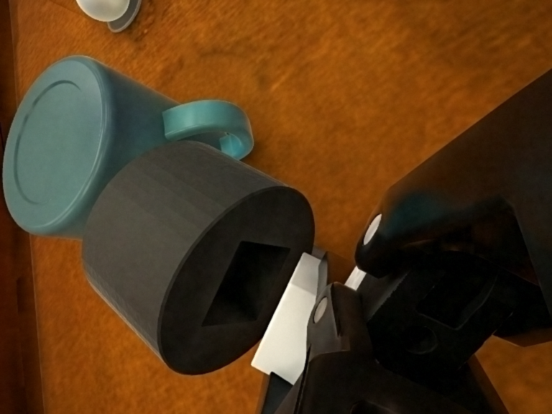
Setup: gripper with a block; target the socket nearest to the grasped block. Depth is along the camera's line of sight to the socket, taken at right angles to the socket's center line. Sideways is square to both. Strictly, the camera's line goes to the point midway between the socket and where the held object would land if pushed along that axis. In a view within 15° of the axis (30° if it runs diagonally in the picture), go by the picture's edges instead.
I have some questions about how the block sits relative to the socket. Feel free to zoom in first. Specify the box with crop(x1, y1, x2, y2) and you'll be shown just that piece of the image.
crop(170, 174, 410, 414)
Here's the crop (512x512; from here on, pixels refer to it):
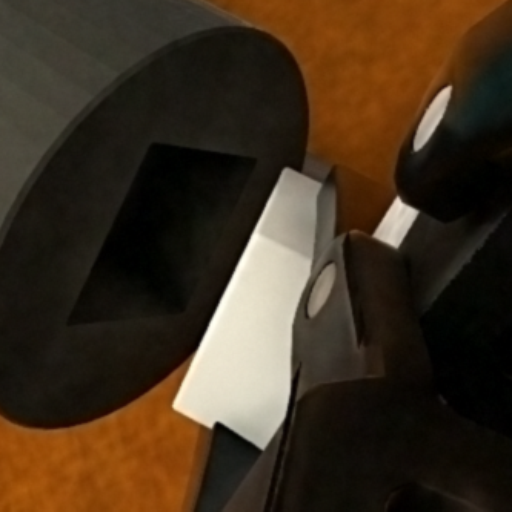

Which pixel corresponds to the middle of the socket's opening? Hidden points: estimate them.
[168, 235]

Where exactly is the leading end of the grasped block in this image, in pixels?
[232, 278]

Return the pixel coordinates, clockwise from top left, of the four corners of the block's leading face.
[285, 164], [254, 232], [169, 410], [214, 313]

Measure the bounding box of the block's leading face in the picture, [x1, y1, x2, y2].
[169, 164, 285, 410]

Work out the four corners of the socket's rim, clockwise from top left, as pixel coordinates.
[151, 141], [258, 158], [183, 313], [64, 326]

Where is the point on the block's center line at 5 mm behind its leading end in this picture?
[268, 296]

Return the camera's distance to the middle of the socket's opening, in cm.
12.1 cm

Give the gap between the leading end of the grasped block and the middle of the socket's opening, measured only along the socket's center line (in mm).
11

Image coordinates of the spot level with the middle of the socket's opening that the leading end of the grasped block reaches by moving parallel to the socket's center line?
[169, 233]

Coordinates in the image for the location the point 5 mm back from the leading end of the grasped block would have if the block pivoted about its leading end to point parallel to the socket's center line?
[262, 300]

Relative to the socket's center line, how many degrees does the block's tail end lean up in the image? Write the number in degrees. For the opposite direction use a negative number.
9.5

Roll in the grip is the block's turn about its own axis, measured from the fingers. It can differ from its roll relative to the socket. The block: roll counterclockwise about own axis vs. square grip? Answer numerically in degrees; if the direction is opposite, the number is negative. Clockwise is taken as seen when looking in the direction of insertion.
2.6

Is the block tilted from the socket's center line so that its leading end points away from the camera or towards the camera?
Towards

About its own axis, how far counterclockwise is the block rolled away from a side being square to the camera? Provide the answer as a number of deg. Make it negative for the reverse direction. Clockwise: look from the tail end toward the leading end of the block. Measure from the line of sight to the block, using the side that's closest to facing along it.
26.9

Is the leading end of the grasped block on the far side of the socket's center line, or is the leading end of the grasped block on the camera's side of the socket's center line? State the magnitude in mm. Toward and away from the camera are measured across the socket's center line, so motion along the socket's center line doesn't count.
0 mm

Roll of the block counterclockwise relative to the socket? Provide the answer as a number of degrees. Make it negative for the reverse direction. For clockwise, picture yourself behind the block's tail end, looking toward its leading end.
9.6

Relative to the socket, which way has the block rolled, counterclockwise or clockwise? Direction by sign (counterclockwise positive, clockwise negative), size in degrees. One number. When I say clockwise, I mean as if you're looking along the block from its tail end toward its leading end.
9.6
